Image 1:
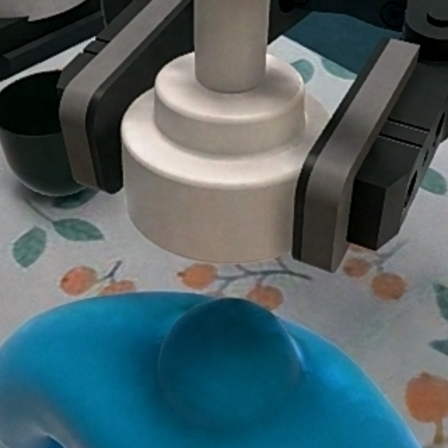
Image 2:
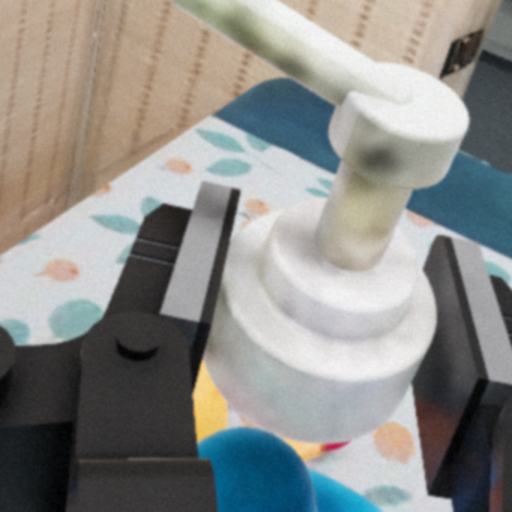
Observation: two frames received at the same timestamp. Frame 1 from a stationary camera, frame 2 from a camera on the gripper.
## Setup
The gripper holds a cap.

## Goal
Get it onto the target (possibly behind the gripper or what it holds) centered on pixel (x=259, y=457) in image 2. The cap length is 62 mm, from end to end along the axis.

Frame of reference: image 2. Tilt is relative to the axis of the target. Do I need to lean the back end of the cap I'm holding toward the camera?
No.
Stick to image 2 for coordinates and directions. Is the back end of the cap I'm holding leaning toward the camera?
Yes.
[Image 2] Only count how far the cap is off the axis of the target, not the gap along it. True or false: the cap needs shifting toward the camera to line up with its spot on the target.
False
